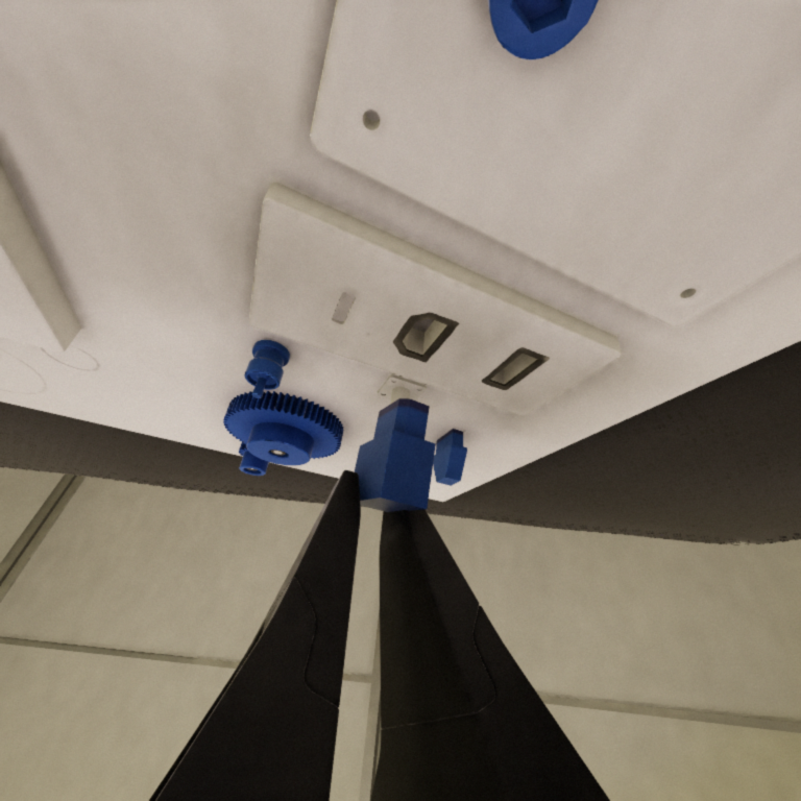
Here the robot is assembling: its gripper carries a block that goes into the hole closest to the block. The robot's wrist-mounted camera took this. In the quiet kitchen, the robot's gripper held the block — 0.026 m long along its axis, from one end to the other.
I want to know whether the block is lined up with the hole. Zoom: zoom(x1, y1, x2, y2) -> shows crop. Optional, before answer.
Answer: zoom(250, 230, 550, 530)
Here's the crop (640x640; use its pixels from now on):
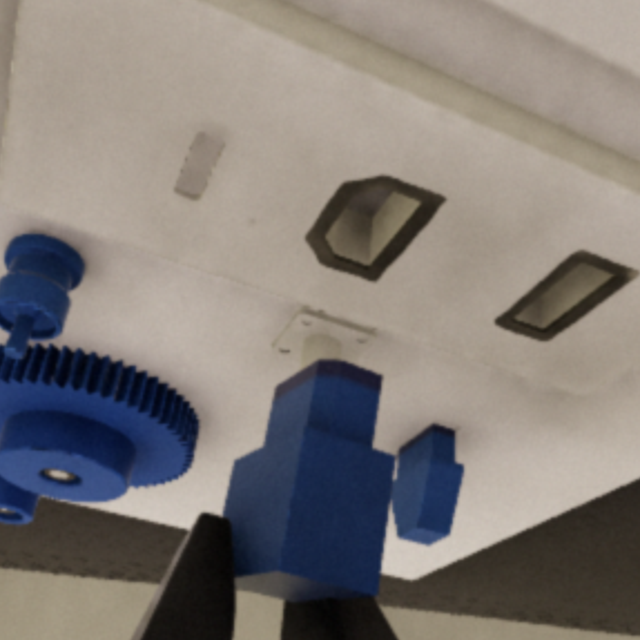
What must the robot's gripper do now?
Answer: Tilt the block's tail end 4° right and 8° closer to the camera, pivoting on its leading end. Shift the block 4.2 mm right and 6.3 mm farther from the camera. Then slide it straight in.
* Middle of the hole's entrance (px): [367, 228]
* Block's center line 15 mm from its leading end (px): [302, 496]
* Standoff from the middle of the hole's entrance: 32.1 mm
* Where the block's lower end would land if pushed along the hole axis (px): [342, 197]
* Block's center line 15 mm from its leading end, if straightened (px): [311, 492]
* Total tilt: 9°
